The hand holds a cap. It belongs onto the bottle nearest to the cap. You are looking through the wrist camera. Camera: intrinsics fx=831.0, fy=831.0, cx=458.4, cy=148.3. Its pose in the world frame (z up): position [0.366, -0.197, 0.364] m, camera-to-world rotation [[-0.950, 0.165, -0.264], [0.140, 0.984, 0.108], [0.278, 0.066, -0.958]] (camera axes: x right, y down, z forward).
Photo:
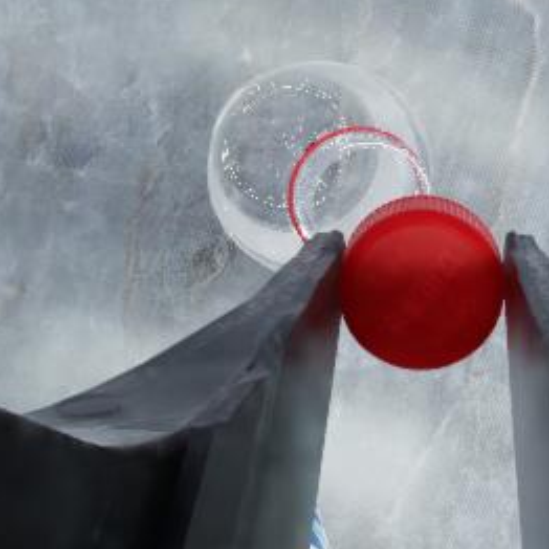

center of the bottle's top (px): [369, 204]
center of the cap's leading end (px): [422, 273]
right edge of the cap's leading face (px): [502, 274]
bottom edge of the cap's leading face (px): [422, 350]
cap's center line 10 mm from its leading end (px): [421, 291]
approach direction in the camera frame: [-0.28, -0.07, 0.96]
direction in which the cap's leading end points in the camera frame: [-0.04, -0.15, 0.99]
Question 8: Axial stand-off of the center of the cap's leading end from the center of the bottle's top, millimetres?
Hard to tell from nearly end-on: probably 4 to 21 mm. A look from the side would settle it.
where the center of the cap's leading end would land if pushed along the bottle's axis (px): [408, 261]
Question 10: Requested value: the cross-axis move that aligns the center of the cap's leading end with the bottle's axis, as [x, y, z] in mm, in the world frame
[5.6, -12.1, 0.0]
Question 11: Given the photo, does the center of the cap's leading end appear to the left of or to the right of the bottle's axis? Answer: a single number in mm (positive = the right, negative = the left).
+7.3
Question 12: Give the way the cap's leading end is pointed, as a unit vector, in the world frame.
[-0.25, -0.04, -0.97]
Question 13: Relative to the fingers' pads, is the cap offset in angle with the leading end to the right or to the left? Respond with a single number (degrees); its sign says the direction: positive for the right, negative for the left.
-0.7
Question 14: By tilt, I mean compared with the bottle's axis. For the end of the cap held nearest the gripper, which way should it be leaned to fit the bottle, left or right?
right
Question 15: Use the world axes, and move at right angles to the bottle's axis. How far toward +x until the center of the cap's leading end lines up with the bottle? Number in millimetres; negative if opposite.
+5.6
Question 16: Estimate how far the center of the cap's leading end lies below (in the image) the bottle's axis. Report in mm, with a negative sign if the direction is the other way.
+11.2
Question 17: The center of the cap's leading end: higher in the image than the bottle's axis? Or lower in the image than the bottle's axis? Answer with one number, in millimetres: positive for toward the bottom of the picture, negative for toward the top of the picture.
+11.2
